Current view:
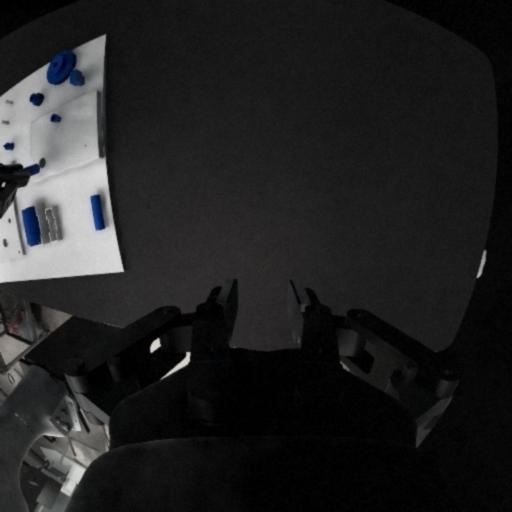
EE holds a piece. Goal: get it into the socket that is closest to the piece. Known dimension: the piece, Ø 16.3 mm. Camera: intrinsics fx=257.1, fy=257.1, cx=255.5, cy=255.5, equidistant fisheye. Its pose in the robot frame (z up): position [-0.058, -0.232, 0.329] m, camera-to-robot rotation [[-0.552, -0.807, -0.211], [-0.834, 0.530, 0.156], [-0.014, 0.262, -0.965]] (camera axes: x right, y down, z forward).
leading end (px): [37, 168]
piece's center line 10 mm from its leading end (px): [32, 170]
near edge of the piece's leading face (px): [40, 168]
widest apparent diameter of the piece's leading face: 10 px
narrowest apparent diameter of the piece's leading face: 6 px
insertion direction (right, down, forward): [0.01, -0.26, 0.96]
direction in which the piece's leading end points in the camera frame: [0.09, -0.50, 0.86]
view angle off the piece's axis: 52.9°
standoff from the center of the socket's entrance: 9.2 mm
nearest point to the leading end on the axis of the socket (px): [38, 162]
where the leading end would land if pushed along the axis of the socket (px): [41, 168]
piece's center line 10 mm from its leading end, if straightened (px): [32, 168]
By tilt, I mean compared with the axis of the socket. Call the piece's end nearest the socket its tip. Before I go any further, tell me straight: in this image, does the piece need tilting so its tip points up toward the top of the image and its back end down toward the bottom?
No
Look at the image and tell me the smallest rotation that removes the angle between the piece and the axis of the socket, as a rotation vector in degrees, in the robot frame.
[12, 10, 0]
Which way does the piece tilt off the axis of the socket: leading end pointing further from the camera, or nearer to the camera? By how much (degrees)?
Unclear from this view: probably between 31.0° nearer and 4.0° further. I'd look again from closer, or from another side.
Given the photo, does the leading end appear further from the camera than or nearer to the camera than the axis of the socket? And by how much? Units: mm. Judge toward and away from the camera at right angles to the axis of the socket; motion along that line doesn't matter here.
Unclear from this view: somewhere between 1.0 mm nearer and 11.0 mm further. I'd look again from closer, or from another side.
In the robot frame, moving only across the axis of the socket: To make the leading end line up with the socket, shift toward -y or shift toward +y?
-y
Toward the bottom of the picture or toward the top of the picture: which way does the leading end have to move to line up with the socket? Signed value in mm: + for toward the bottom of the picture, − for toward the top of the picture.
-8.6
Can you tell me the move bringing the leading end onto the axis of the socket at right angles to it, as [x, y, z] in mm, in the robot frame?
[5.1, -7.2, 0.0]
